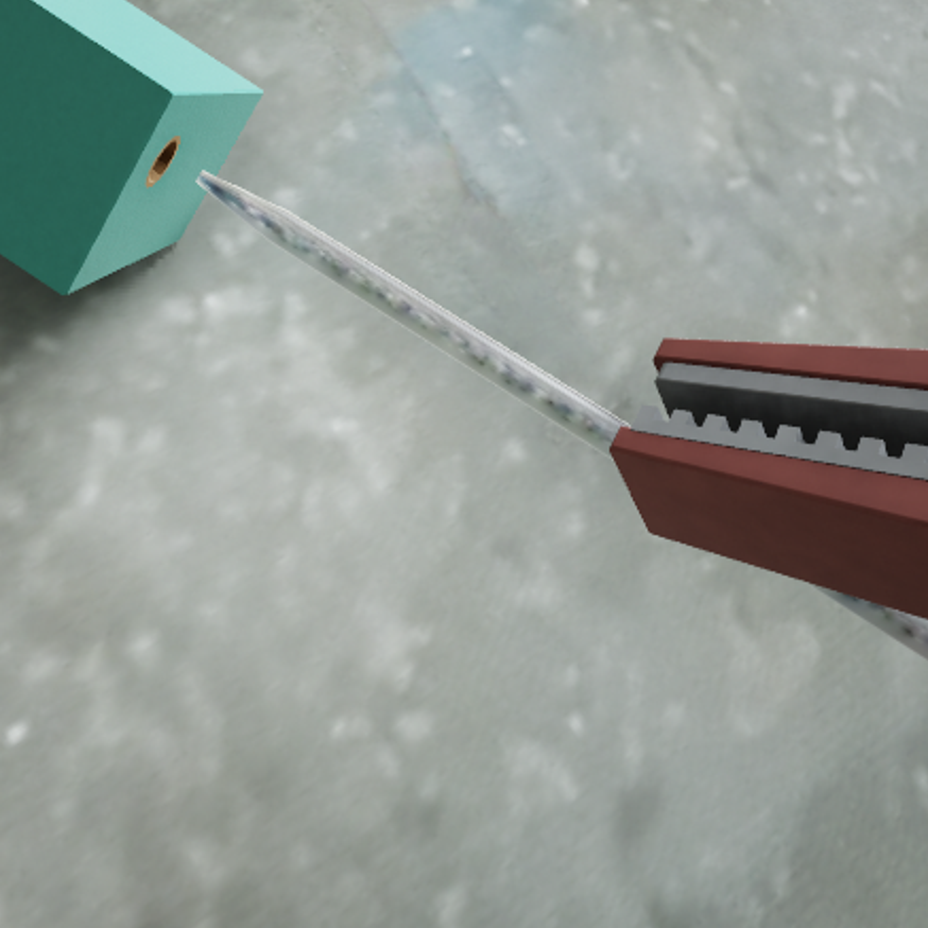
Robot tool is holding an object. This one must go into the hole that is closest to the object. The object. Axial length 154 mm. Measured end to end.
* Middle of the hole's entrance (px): x=163, y=161
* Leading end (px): x=200, y=176
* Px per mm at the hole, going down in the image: 6.6
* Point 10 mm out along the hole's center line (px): x=217, y=197
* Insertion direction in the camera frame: [-0.83, -0.55, 0.04]
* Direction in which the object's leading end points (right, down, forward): [-0.83, -0.54, 0.11]
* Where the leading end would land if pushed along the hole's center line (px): x=160, y=150
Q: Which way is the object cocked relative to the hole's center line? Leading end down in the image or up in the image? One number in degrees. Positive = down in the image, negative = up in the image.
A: 1
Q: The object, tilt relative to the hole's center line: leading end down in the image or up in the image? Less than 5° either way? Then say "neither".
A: neither
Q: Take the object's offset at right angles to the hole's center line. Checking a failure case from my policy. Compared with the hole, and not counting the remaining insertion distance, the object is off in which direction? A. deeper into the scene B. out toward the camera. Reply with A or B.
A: B
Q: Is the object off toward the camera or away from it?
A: toward
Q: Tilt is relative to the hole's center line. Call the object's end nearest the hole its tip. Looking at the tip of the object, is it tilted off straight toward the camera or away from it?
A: Away
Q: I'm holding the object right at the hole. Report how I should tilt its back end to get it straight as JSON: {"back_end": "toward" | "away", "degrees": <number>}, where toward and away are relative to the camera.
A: {"back_end": "away", "degrees": 4}
